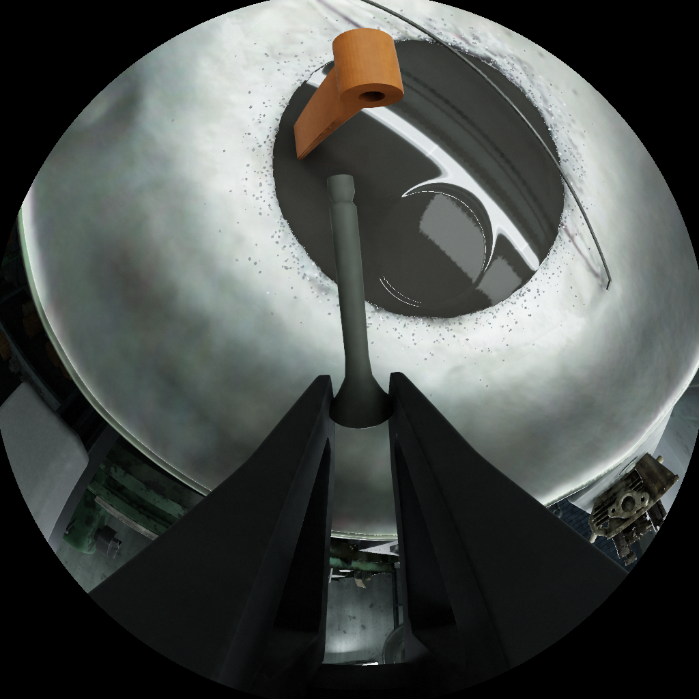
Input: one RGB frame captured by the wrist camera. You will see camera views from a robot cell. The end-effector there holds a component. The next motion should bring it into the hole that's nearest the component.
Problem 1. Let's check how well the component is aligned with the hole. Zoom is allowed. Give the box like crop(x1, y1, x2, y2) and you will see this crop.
crop(100, 30, 470, 400)
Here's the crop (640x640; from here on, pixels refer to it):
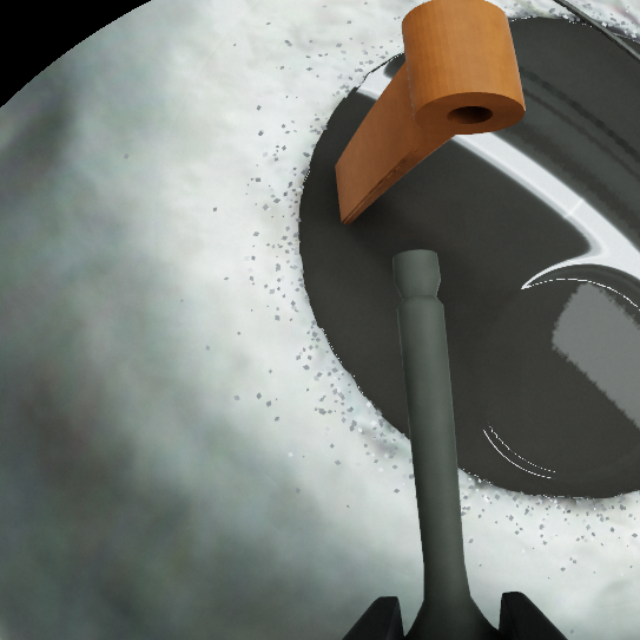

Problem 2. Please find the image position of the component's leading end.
[414, 256]

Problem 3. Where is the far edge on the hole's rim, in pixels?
[469, 124]

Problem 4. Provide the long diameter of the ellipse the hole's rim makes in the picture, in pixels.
46 px

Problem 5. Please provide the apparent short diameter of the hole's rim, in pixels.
18 px

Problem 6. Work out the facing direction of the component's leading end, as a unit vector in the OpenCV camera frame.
[-0.09, -0.92, -0.38]

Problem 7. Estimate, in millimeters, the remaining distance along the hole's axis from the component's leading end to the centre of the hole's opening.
22.2 mm

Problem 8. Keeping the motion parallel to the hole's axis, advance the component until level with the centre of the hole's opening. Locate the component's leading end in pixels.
[395, 89]

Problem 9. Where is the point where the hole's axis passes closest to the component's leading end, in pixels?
[487, 261]

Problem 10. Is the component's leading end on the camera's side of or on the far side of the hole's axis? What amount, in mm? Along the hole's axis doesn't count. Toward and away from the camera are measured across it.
Camera's side, 9.8 mm

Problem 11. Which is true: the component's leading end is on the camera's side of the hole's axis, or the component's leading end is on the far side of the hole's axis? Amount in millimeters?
Camera's side, 9.8 mm

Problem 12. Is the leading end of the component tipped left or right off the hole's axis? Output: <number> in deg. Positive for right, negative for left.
0

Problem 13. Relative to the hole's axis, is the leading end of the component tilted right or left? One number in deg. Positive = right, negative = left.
0

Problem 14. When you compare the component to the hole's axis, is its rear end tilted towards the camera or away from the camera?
Towards

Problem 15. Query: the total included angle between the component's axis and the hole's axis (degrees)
9°
